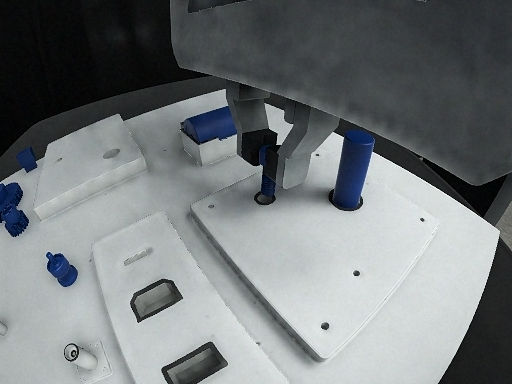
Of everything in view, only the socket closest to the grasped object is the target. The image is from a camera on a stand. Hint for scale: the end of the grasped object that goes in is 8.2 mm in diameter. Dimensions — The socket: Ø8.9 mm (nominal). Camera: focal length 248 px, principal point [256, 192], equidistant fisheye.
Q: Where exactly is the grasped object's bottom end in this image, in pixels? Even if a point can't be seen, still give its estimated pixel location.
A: [267, 192]
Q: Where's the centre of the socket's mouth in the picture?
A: [264, 197]
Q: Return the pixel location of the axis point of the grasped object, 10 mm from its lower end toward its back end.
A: [269, 178]
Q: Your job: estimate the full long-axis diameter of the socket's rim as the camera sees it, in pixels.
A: 15 px
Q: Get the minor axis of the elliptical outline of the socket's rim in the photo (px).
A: 10 px
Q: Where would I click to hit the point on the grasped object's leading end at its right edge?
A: [274, 193]
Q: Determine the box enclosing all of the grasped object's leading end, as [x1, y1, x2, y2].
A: [260, 188, 274, 197]
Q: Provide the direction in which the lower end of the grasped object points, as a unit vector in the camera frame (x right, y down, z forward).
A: [-0.05, 0.81, 0.58]
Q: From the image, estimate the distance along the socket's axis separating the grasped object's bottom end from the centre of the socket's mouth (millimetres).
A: 2.3 mm
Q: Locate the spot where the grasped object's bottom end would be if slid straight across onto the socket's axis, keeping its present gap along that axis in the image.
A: [264, 194]
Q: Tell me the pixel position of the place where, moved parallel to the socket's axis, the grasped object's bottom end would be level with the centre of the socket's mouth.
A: [267, 195]
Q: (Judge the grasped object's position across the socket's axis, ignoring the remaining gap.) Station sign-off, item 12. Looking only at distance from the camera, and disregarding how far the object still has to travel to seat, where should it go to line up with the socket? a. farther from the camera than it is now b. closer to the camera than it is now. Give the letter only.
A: b
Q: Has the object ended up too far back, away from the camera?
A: Yes
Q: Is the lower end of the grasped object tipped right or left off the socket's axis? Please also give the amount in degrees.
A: left, 5°
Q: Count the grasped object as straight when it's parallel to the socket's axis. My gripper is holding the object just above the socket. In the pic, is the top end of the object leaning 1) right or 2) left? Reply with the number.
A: 1
